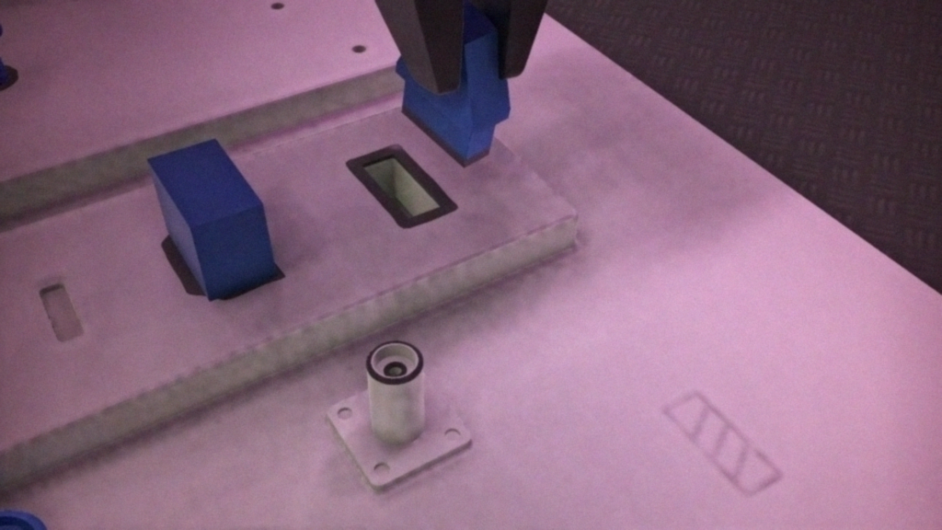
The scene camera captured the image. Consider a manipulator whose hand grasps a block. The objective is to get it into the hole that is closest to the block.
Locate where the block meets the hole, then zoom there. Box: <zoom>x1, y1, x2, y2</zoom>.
<zoom>330, 0, 640, 310</zoom>
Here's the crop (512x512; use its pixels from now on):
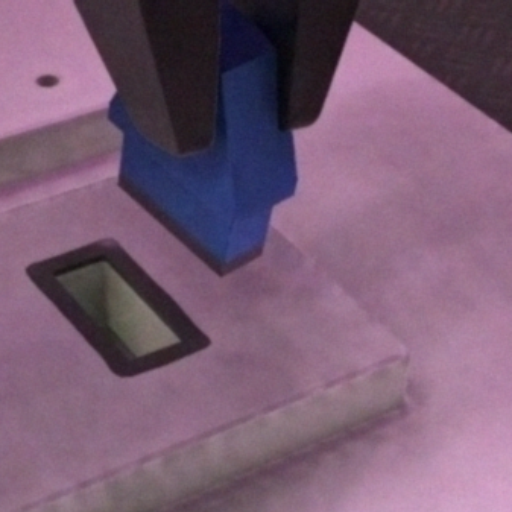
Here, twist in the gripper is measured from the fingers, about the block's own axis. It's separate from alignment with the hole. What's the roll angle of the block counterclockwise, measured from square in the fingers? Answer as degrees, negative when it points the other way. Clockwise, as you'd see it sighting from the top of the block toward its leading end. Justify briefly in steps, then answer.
Across its leading end, its midline runs from (137, 174) to (241, 266)
Square in the fingers, that would run from (153, 169) to (226, 272)
So it's rolled about 14° counterclockwise
=> +14
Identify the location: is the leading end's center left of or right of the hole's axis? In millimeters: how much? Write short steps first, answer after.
Leading end at (188, 219), hole at (116, 305)
Gap along the axis ≈ 8.2 mm
Pushed straight in, it lands at (188, 276)
Its miss has a component of 73.0 px right
Scale that way ≈ 8.46 px/mm
Offset = 73.0 / 8.46 = 8.6 mm
=> right, 8.6 mm
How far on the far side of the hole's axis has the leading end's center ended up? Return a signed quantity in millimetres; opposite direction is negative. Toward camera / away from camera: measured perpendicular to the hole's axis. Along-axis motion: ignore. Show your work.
Leading end at (188, 219), hole at (116, 305)
Gap along the axis ≈ 8.2 mm
Pushed straight in, it lands at (188, 276)
Its miss has a component of 27.2 px away from the camera
Scale that way ≈ 5.12 px/mm
Offset = 27.2 / 5.12 = 5.3 mm
=> +5.3
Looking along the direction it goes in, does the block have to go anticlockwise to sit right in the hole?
No
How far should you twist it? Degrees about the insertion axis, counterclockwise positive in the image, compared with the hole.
-11
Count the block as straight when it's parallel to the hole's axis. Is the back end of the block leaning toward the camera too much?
Yes
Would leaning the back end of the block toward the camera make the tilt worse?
Yes
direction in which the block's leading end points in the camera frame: [-0.15, 0.63, 0.76]
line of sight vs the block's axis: 48 deg
